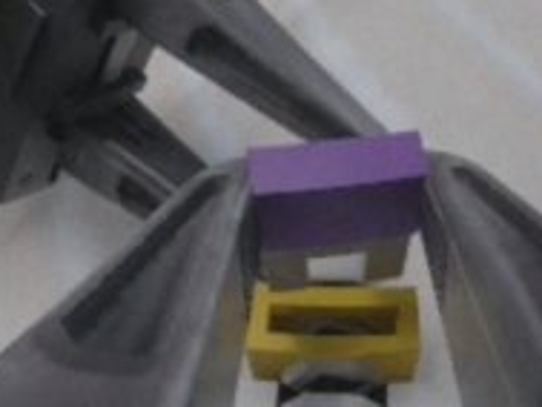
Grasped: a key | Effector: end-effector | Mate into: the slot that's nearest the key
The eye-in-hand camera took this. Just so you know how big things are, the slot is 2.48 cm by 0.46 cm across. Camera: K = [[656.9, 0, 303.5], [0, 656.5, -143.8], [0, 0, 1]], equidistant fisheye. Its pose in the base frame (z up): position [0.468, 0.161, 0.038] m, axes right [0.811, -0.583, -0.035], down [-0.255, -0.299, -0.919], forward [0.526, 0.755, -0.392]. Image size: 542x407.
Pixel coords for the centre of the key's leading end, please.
(334, 282)
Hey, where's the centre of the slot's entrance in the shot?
(333, 320)
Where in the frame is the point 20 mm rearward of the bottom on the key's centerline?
(336, 236)
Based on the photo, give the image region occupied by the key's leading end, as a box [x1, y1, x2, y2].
[272, 268, 396, 295]
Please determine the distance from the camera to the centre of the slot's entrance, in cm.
13.3 cm
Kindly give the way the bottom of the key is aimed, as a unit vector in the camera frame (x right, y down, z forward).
[0.03, 0.87, 0.50]
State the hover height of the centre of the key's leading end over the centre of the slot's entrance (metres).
0.0079
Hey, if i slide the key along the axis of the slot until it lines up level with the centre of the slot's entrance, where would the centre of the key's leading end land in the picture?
(334, 301)
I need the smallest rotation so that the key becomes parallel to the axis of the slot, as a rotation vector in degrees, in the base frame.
[-6, 4, 0]
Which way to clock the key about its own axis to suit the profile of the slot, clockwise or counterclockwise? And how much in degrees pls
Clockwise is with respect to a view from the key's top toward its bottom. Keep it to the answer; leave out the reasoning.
8.8° clockwise
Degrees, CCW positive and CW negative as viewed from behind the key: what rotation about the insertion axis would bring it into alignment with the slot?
-8.8°
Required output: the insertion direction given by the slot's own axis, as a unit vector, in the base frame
[0.00, 0.00, -1.00]
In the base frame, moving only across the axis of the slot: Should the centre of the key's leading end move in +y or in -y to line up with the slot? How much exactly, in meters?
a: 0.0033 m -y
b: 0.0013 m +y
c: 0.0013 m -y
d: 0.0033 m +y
a
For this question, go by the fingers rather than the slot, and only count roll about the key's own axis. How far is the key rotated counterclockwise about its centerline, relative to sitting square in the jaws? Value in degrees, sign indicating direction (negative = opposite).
+6.3
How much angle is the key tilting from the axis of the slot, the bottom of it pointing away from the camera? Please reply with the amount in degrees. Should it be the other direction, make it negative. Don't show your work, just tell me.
+6.7
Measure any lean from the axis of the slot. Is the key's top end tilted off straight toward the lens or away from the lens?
Toward the lens, 6.7 degrees.
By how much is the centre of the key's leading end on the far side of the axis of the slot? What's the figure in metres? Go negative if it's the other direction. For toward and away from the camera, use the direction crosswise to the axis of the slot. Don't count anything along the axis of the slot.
+0.0043
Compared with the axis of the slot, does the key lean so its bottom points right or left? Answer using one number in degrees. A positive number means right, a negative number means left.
-0.6
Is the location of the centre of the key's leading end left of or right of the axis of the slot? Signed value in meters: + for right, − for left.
+0.0003
